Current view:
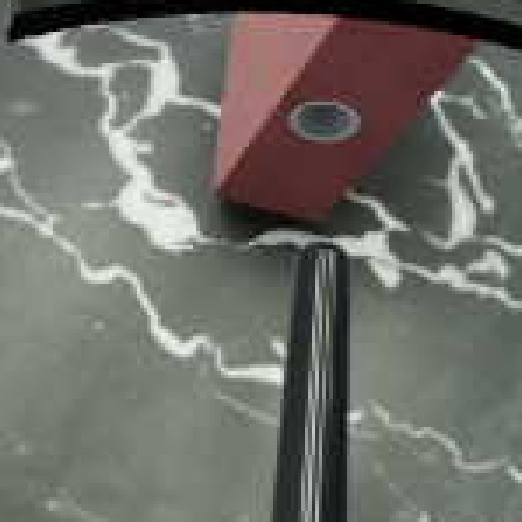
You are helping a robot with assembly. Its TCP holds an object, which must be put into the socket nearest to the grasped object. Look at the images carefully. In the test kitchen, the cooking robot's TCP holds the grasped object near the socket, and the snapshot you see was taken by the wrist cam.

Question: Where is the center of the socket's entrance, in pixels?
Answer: [324, 121]
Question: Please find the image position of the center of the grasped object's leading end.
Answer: [323, 244]
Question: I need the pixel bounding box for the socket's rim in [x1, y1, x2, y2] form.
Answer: [294, 103, 354, 138]
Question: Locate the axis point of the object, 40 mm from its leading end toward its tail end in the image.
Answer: [311, 481]
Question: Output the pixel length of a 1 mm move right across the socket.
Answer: 5.5
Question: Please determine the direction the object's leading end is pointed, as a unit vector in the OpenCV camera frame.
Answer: [0.04, -0.77, 0.63]
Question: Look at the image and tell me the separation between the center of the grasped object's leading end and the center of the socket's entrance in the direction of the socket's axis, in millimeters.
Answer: 28 mm
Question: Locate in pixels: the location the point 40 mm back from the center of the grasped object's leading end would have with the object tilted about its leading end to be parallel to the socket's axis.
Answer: [313, 481]
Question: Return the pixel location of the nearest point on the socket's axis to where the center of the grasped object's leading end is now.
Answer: [318, 258]
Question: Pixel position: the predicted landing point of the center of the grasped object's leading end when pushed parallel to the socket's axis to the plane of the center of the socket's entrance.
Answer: [329, 105]
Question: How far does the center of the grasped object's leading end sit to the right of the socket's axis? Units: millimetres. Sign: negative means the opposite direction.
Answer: 1
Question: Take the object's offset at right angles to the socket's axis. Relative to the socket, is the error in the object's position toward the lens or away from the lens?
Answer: Toward the lens
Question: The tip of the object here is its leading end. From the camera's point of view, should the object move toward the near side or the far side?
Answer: Toward the far side.
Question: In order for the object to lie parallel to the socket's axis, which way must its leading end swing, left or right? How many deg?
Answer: 0 degrees
